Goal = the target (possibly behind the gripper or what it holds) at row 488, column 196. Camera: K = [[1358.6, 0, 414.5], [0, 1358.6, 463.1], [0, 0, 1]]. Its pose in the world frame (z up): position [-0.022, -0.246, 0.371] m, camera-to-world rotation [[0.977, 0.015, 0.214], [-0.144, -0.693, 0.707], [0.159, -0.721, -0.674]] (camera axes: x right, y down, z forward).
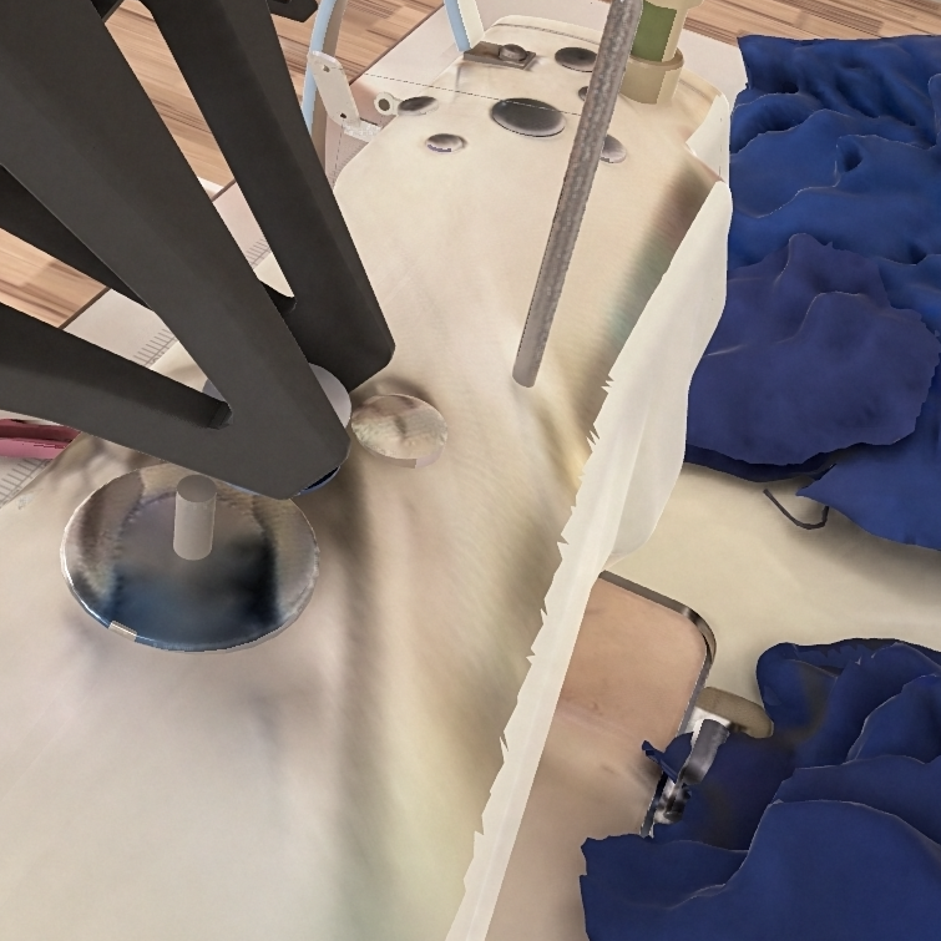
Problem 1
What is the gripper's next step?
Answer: Move the grasped object 10.0 mm left and 6.7 mm toward the camera. Then slide it straight on.
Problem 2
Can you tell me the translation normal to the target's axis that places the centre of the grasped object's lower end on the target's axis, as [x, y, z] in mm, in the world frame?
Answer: [-10.7, -5.5, 0.0]
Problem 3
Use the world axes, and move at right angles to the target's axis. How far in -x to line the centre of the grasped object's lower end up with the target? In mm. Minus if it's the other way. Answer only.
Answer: +10.7
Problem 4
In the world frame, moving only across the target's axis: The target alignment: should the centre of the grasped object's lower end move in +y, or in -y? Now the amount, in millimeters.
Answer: -y, 5.5 mm
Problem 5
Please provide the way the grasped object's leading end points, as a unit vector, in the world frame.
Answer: [0.00, 0.00, -1.00]
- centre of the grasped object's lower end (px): (271, 445)
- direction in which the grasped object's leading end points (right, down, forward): [-0.16, 0.72, 0.67]
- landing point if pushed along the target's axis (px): (269, 462)
